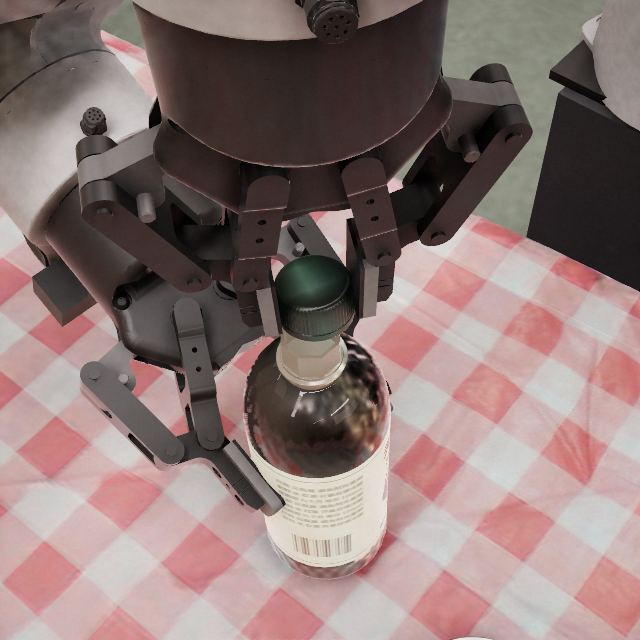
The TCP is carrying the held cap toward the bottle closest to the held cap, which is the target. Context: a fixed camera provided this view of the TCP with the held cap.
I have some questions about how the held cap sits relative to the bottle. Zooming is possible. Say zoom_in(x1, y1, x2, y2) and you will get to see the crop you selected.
zoom_in(260, 250, 380, 370)
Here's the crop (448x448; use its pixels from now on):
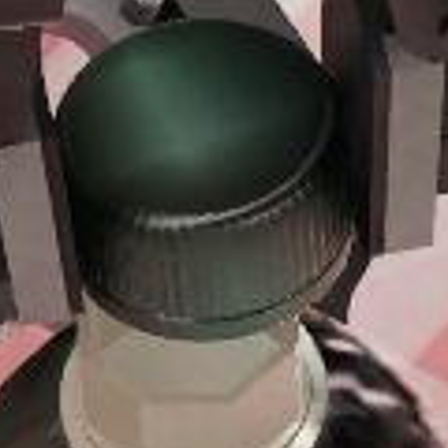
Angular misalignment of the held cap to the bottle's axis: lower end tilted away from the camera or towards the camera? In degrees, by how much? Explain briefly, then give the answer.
Lower end at (210, 230)
10 mm back along its center line: (203, 166)
If it were straight, that would be at (206, 172)
The difference has a component of 6.3 px away from the camera
At about 7.96 px/mm, that's 6.3 / 7.96 = 0.8 mm
Its top leans asin(0.8 / 10) = 5° that way, so its lower end points towards the camera
Final answer: towards, 5°
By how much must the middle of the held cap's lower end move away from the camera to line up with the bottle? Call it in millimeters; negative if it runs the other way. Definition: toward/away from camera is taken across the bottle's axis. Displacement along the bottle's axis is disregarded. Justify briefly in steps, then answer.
Lower end at (210, 230), bottle at (187, 312)
Gap along the axis ≈ 8.0 mm
Pushed straight on, it lands at (213, 275)
Its miss has a component of 35.4 px away from the camera
Scale that way ≈ 7.87 px/mm
Offset = 35.4 / 7.87 = 4.5 mm
Final answer: -4.5
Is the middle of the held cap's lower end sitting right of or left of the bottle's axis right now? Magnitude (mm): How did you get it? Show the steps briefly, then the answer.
Lower end at (210, 230), bottle at (187, 312)
Gap along the axis ≈ 8.0 mm
Pushed straight on, it lands at (213, 275)
Its miss has a component of 28.6 px right
Scale that way ≈ 9.6 px/mm
Offset = 28.6 / 9.6 = 3.0 mm
Final answer: right, 3.0 mm
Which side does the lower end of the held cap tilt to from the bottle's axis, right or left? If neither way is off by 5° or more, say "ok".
ok
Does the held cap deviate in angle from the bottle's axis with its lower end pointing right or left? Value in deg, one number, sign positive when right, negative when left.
2
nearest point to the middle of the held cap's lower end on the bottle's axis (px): (183, 268)
